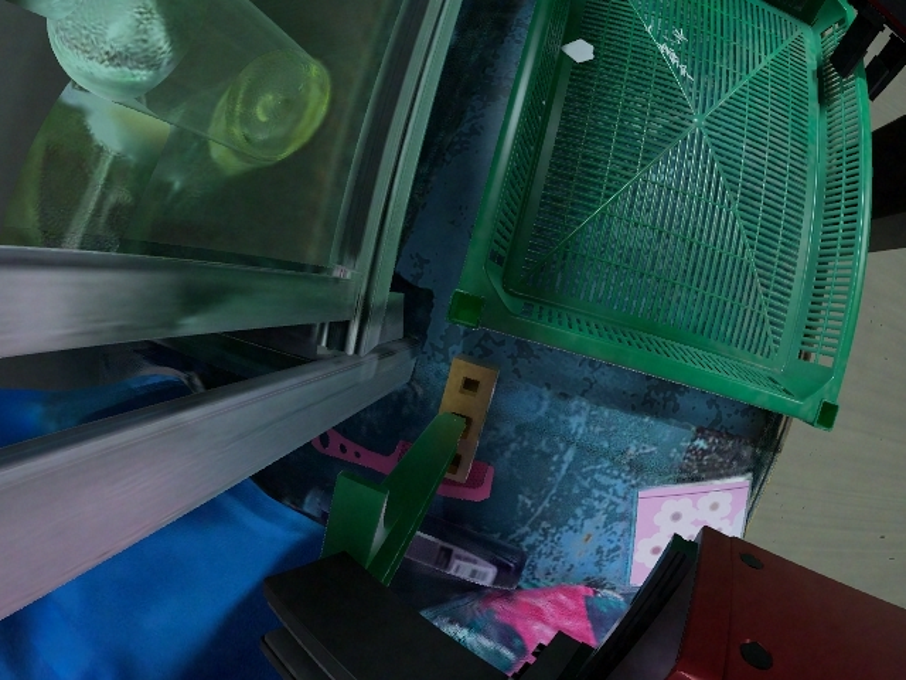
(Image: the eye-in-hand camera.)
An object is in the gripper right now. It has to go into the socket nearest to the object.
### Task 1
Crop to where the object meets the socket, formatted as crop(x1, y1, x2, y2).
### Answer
crop(370, 370, 520, 520)
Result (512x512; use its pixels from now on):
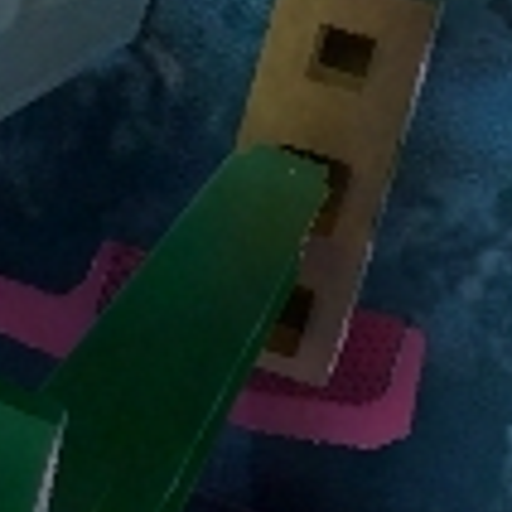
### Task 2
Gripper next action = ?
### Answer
Turn the object 3° counterclockwise, as seen from its rear end. Move the object 3.7 mm right and 1.9 mm down in the image. Then push it straight in.
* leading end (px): (280, 188)
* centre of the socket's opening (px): (303, 190)
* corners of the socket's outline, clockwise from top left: (274, 140), (353, 165), (331, 239), (254, 214)
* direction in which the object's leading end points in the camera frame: [0.18, -0.10, 0.98]
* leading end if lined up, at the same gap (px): (298, 197)
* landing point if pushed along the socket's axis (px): (286, 180)
